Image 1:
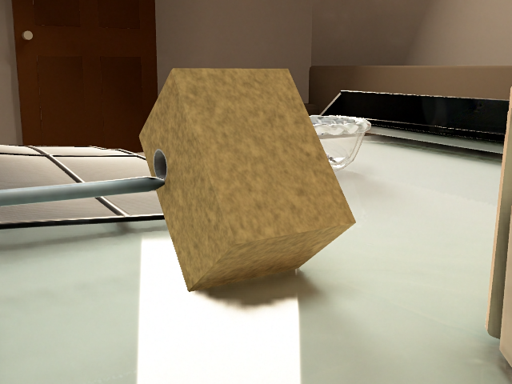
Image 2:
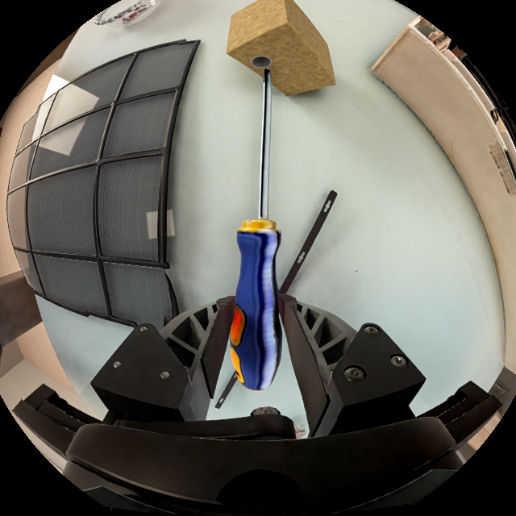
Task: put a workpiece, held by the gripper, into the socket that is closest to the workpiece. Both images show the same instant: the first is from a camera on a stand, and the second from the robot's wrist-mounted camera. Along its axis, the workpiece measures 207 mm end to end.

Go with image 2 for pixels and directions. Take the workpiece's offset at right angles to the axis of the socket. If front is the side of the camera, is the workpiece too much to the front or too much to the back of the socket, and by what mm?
Too much to the back, 6 mm.
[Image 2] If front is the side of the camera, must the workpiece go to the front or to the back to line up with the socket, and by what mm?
To the front, 6 mm.
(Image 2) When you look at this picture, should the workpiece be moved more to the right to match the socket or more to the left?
left
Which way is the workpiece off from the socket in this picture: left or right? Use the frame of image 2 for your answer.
right
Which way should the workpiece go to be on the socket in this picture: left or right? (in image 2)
left
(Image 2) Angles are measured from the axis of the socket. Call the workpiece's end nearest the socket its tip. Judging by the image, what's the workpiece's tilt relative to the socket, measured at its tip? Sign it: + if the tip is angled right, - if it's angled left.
2°
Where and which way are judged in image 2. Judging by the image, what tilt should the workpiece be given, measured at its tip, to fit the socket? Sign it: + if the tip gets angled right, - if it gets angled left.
-2°
